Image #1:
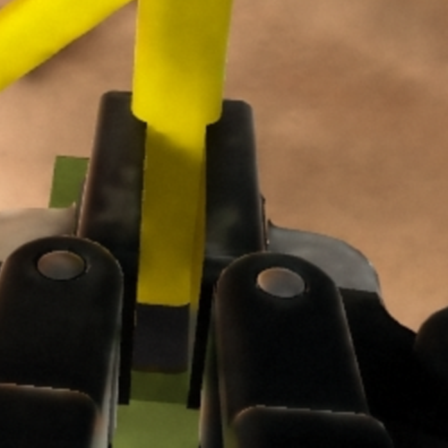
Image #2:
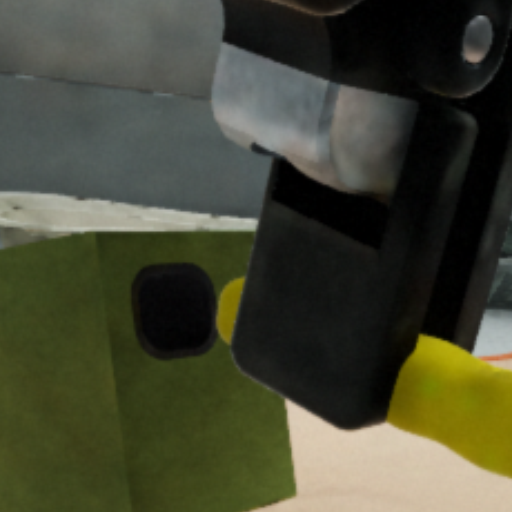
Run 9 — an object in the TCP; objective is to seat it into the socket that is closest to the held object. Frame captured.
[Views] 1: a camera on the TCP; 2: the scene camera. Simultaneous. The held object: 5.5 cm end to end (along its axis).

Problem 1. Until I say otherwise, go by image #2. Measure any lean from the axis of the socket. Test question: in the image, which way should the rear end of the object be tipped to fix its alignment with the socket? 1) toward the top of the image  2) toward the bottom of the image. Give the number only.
1
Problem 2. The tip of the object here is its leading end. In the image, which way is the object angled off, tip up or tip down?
Tip up
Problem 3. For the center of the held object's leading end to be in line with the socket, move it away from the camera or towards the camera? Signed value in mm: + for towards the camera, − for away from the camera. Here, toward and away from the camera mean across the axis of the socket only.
-0.2
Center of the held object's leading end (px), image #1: (160, 292)
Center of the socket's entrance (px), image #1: (155, 331)
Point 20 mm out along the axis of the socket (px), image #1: (161, 269)
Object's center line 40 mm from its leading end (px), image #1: (181, 46)
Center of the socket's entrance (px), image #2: (176, 310)
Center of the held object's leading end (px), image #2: (240, 303)
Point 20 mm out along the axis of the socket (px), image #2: (280, 297)
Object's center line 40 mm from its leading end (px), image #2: (483, 410)
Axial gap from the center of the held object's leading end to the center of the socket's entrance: 12.8 mm
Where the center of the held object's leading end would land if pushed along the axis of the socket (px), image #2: (175, 311)
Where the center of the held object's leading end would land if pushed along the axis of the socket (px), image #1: (157, 330)
